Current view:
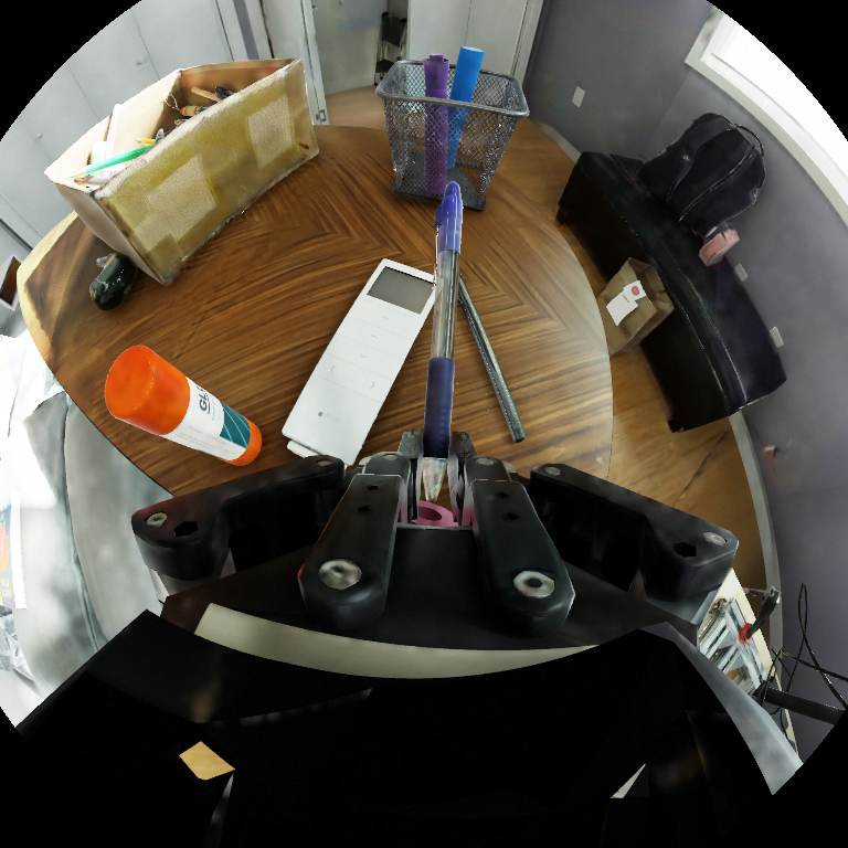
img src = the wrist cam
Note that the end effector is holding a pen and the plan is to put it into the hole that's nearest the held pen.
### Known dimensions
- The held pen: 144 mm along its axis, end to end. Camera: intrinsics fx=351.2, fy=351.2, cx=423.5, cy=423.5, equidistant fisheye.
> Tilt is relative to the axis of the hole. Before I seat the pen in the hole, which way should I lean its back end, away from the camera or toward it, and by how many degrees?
Toward the camera, by 5 degrees.
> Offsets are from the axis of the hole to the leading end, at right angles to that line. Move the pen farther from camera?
No
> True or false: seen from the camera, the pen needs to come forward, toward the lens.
True
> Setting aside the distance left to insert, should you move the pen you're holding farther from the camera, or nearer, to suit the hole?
Nearer
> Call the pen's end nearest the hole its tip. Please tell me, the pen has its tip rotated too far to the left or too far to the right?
Too far to the right.
